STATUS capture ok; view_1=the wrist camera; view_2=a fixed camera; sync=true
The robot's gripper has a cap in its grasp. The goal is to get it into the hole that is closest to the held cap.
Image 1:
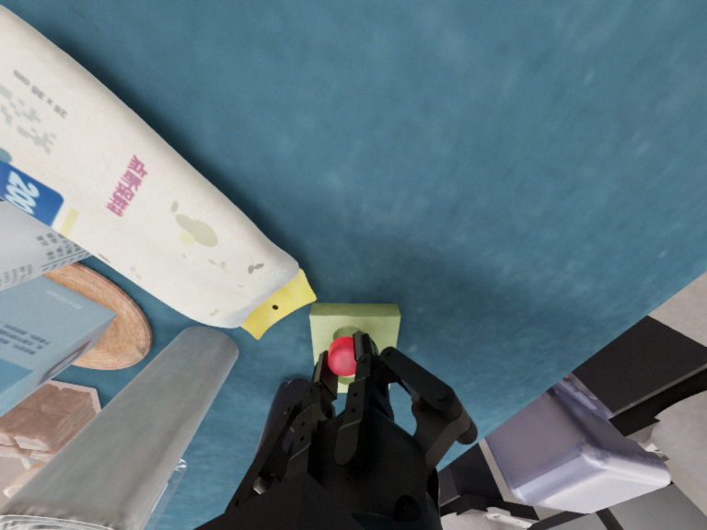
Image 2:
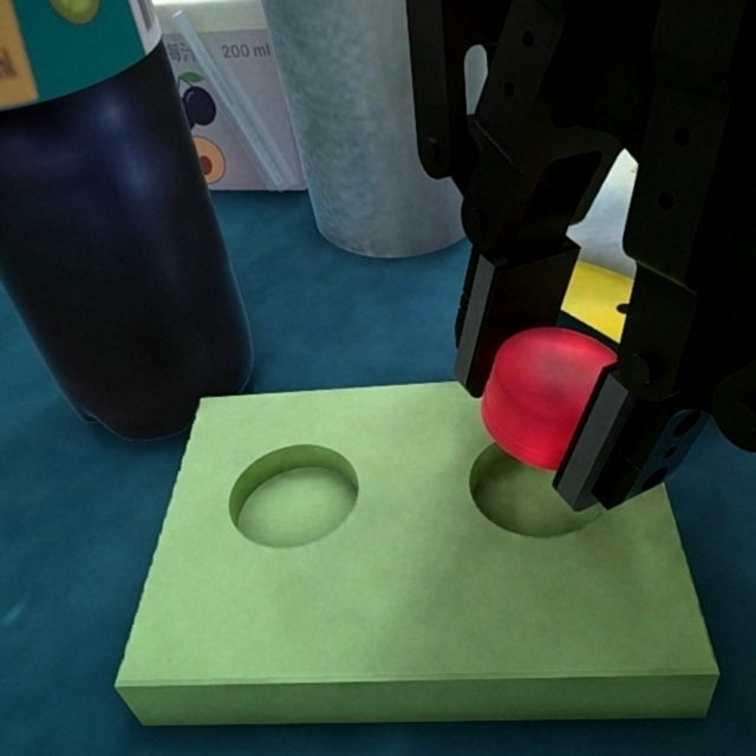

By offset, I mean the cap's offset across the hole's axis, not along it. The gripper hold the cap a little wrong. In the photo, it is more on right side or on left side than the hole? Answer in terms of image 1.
Left side

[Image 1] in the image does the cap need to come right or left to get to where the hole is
right

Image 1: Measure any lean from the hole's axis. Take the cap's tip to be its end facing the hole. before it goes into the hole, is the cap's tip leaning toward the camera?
no

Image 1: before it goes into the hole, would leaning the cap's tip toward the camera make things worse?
no

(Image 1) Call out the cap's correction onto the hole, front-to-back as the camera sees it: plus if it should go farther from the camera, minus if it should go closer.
+2.4 mm

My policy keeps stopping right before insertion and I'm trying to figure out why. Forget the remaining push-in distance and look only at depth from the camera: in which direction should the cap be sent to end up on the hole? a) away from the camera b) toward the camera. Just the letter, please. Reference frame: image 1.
a

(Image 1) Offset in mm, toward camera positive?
2.4 mm
